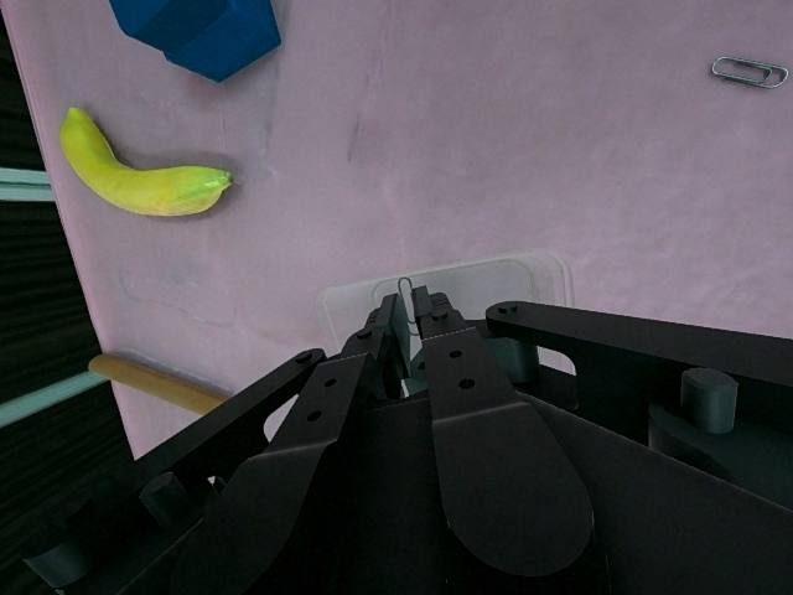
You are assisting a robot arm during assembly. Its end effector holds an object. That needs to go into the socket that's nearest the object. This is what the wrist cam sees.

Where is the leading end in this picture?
[417, 336]
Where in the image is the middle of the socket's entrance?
[431, 364]
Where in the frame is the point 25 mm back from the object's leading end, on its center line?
[403, 284]
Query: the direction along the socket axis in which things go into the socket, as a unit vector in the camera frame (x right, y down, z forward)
[0.33, 0.93, 0.19]
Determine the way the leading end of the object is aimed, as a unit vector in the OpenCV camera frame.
[0.25, 0.97, -0.01]
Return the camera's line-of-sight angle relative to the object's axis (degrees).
82 degrees
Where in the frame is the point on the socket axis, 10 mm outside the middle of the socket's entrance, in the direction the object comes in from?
[425, 345]
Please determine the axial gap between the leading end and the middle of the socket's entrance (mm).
16.5 mm
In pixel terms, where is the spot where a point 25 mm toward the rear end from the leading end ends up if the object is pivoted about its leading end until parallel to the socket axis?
[399, 286]
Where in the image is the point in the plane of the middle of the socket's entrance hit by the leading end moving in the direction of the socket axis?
[427, 367]
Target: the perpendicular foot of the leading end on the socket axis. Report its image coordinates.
[421, 333]
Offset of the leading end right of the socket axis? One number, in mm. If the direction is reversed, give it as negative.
-2.1
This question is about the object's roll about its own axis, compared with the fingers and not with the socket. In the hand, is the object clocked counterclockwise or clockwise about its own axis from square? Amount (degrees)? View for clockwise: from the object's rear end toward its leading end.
Can't tell exactly from this view: probably between 39 degrees clockwise and 4 degrees clockwise. I'd look again from closer, or from another side.
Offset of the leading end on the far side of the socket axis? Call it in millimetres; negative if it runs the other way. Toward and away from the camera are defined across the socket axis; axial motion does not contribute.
-1.6
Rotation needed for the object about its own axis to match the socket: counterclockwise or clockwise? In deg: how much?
Can't tell exactly from this view: probably between 5 degrees clockwise and 30 degrees counterclockwise. I'd look again from closer, or from another side.
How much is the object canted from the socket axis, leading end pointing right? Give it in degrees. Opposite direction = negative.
-5
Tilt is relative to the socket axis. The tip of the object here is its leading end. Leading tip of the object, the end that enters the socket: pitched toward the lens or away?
Toward the lens
